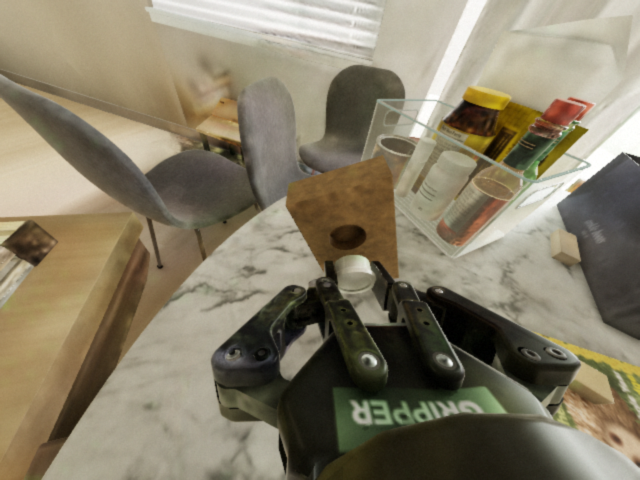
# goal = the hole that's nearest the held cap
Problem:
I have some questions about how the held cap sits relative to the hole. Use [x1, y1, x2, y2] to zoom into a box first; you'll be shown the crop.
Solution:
[290, 200, 390, 300]
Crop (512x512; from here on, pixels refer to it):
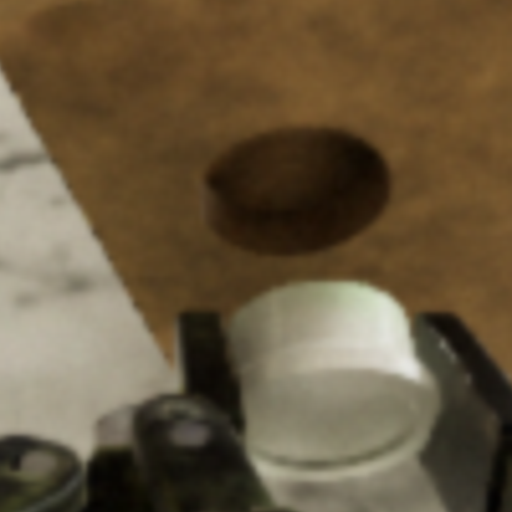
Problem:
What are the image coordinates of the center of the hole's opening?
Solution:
[294, 195]
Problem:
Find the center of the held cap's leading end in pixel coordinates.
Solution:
[315, 333]
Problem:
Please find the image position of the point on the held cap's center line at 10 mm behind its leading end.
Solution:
[322, 388]
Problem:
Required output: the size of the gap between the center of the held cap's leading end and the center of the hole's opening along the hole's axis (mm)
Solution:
17.1
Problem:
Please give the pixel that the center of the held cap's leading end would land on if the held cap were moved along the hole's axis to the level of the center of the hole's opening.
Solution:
[302, 250]
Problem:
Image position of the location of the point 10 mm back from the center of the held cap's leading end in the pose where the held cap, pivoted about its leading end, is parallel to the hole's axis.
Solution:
[322, 388]
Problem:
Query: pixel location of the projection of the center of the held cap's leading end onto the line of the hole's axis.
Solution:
[306, 280]
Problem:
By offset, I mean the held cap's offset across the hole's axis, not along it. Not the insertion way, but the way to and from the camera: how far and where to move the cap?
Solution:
14.3 mm closer to the camera
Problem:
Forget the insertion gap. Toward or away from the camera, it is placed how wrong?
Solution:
Too far away from the camera
